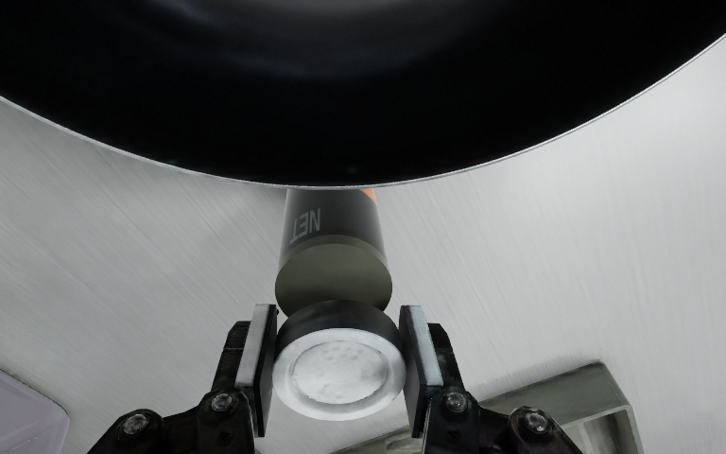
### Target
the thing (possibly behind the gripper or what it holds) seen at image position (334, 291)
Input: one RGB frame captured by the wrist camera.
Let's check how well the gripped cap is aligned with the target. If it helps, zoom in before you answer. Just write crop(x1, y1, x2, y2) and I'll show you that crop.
crop(230, 210, 440, 420)
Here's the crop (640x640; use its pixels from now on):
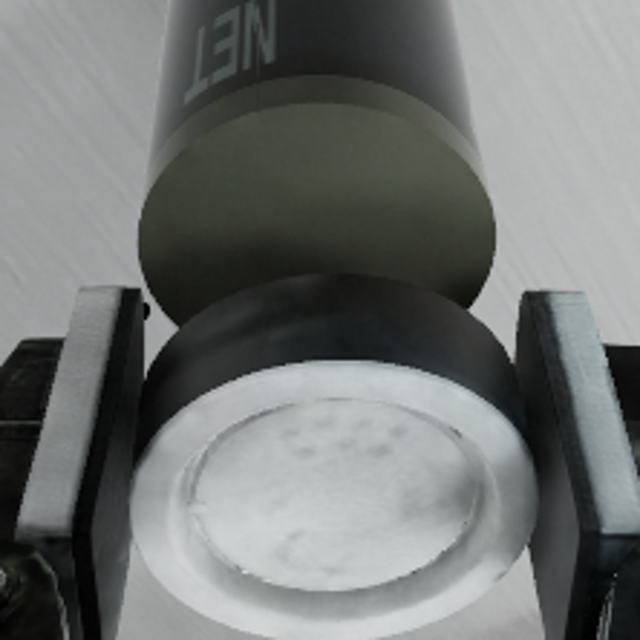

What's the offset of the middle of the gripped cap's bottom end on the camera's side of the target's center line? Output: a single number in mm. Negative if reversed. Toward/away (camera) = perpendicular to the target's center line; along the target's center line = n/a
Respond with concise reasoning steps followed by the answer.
Leading end at [332, 418], target at [318, 248]
Gap along the axis ≈ 17.4 mm
Pushed straight on, it lands at [329, 303]
Its miss has a component of 55.3 px away from the camera
Scale that way ≈ 6.54 px/mm
Offset = 55.3 / 6.54 = 8.5 mm
So: -8.5

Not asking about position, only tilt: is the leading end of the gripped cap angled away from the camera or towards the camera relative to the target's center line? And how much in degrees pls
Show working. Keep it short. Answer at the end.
If it were straight, the gripped cap would be seen about 48° from end-on
It's seen about 47° from end-on
Its back end leans 48 - 47 = 1° towards the camera, so its leading end points away from the camera
So: 1 deg away

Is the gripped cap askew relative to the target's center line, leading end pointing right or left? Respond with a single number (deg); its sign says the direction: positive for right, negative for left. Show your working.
Leading end at [332, 418]
10 mm back along its center line: [333, 493]
If it were straight, that would be at [333, 494]
The difference has a component of 0.1 px right
At about 10.0 px/mm, that's 0.1 / 10.0 = 0.0 mm
Its back end leans asin(0.0 / 10) = 0° that way
So: 0
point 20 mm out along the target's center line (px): [320, 380]
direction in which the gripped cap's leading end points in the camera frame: [-0.06, -0.54, 0.84]
